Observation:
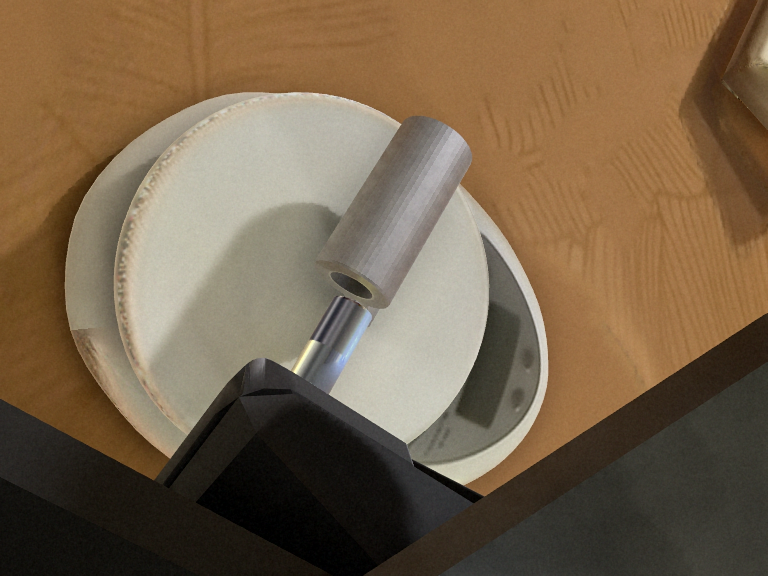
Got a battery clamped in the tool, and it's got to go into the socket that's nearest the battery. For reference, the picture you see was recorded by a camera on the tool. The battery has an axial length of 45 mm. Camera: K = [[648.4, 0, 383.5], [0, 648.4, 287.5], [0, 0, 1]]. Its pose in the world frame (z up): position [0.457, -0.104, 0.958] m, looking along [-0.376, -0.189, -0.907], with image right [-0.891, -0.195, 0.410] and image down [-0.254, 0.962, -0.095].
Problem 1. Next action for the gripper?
Shift the battery 3.0 mm left and 8.3 mm to the far side. Then slide it straight in.

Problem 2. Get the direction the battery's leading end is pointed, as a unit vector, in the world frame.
[-0.33, -0.95, -0.01]

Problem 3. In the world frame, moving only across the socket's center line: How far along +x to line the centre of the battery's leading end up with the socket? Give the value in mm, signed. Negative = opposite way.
0.6

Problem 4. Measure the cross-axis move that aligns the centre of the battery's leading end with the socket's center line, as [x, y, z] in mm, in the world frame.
[0.6, -0.2, -8.8]

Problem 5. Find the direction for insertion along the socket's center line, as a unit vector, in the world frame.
[-0.33, -0.94, 0.00]

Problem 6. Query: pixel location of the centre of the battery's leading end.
[355, 302]

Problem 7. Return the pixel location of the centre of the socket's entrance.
[350, 285]

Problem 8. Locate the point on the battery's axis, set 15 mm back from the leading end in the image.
[322, 359]

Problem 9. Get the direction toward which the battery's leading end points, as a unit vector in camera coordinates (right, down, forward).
[0.47, -0.83, 0.31]

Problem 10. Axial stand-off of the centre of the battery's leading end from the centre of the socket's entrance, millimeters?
5.4 mm

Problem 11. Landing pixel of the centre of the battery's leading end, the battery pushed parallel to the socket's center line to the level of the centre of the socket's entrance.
[366, 283]
